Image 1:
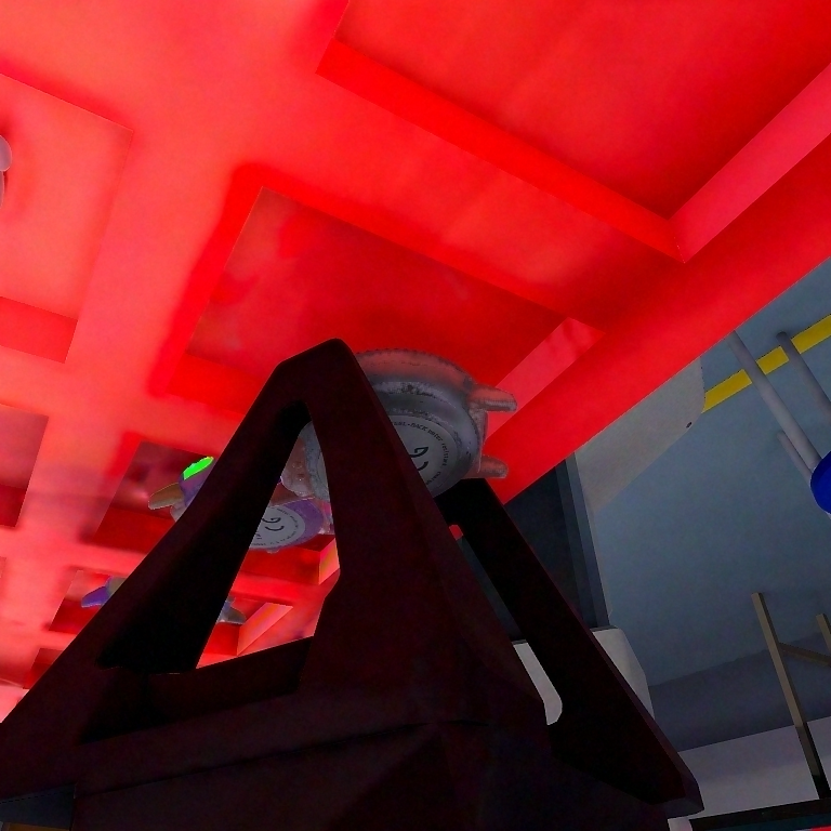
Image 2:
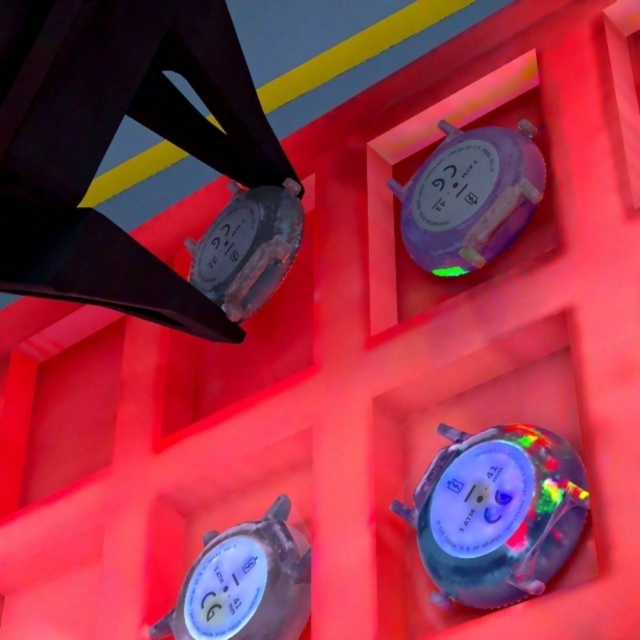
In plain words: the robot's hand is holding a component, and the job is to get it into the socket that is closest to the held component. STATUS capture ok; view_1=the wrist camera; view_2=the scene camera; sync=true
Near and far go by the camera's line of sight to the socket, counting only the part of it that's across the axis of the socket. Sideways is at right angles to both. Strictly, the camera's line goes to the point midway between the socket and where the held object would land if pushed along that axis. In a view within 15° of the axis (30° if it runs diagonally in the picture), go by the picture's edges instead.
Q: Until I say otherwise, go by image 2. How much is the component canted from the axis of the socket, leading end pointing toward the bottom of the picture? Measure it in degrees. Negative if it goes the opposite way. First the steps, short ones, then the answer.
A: Leading end at x=256, y=262
10 mm back along its center line: x=229, y=245
If it were straight, that would be at x=232, y=244
The difference has a component of 2.6 px toward the bottom of the picture
At about 3.68 px/mm, that's 2.6 / 3.68 = 0.7 mm
Its back end leans asin(0.7 / 10) = 4° that way, so its leading end points toward the top of the picture
Final answer: -4
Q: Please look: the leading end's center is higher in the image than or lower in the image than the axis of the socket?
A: Higher
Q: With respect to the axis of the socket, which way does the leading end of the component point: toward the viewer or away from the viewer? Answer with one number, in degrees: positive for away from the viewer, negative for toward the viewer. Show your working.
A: If it were straight, the component would be seen about 56° from end-on
It's seen about 63° from end-on
Its back end leans 63 - 56 = 7° away from the viewer, so its leading end points toward the viewer
Final answer: -7
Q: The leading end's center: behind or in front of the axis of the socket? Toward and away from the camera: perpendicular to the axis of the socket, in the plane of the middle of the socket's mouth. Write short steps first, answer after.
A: Image 2: leading end at x=256, y=262, socket at x=239, y=304
Image 1: leading end at x=381, y=420, socket at x=378, y=362
Let g be the gap along the axis, d the offset away from image 2's camera, and s the offset downward in image 2
s ≈ -12.3 mm
In image 2 it looks 2.9 mm out along the axis: 0.83 g + 0.56 d + 0.01 s = 2.9
In image 1 it looks 0.7 mm across the axis (right is positive): 0.98 d - 0.21 s = 0.7
Solving: g = 4.9 mm, d = -1.9 mm
Final answer: In front
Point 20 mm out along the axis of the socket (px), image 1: x=378, y=448
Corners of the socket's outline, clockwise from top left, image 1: x=259, y=181, x=607, y=332, x=449, y=472, x=163, y=391
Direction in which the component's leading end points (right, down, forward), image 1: [-0.15, -0.74, 0.66]
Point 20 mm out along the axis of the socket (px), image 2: x=189, y=269
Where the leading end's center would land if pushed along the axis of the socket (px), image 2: x=268, y=271
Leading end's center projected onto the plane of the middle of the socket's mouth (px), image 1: x=381, y=401
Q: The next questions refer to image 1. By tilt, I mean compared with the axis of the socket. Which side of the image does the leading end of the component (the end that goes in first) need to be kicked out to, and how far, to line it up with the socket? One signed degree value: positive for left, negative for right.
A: -6°
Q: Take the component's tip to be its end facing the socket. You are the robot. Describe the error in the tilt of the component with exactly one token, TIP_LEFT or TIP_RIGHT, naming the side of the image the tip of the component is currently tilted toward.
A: TIP_LEFT
